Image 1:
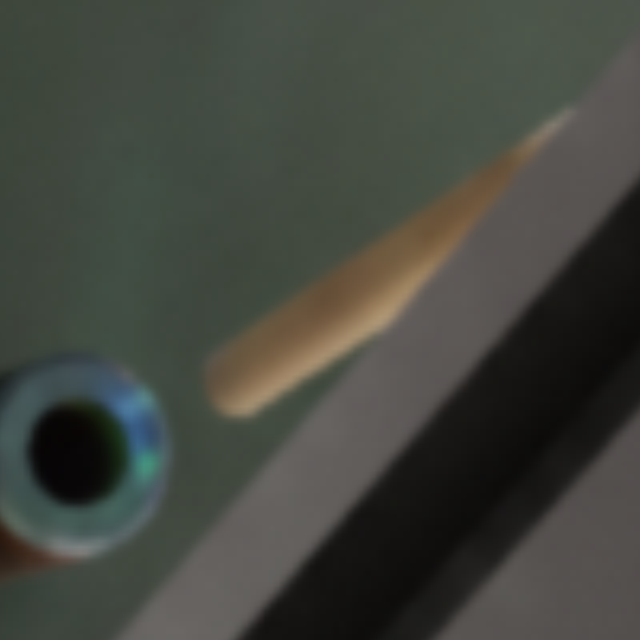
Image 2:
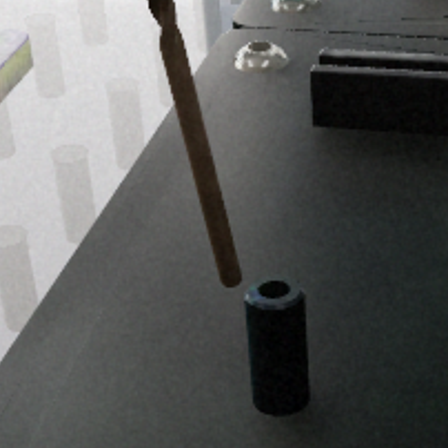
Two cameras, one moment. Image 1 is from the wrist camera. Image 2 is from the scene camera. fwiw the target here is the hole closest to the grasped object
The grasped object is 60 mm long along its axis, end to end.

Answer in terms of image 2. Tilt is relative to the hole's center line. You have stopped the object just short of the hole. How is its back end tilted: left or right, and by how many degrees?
Left, 7°
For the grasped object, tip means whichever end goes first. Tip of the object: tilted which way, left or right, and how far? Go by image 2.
7° to the right
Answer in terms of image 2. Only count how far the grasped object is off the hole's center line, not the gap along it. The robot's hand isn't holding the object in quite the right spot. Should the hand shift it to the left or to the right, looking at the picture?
It should shift it to the right.
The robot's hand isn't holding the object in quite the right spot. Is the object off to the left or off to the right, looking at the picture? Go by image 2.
It's off to the left.
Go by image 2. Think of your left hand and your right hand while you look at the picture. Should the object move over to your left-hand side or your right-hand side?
It should move over to the right-hand side.
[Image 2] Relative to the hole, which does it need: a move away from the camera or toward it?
away
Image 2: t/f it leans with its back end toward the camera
true
